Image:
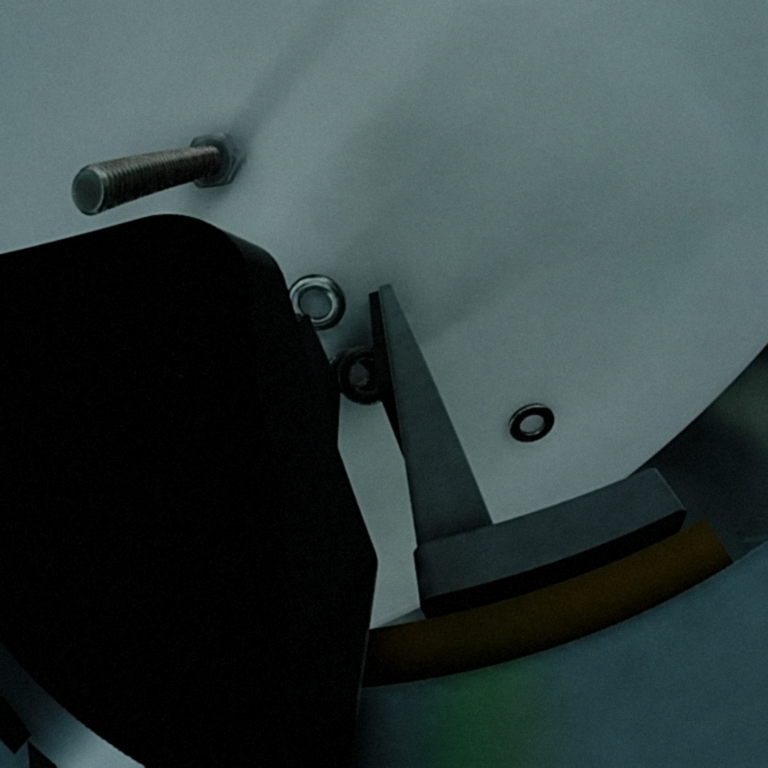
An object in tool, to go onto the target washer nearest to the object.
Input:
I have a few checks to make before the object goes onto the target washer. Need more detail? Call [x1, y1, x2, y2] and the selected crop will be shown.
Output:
[290, 270, 460, 440]
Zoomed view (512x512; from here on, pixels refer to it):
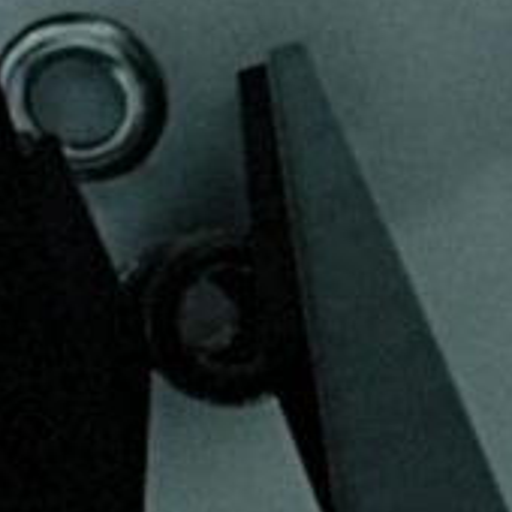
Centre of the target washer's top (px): [189, 314]
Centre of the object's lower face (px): [232, 316]
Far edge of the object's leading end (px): [208, 404]
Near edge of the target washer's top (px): [197, 242]
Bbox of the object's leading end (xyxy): [144, 227, 322, 407]
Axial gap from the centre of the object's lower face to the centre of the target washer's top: 9.2 mm
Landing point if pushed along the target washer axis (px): [236, 272]

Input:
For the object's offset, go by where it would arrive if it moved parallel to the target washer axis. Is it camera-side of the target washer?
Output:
Yes.

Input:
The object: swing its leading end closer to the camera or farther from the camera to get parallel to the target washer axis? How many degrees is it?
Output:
Closer, 37°

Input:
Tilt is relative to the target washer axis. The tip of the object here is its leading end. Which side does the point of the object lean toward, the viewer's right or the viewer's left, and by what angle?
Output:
The viewer's right, 11°

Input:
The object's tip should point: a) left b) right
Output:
a
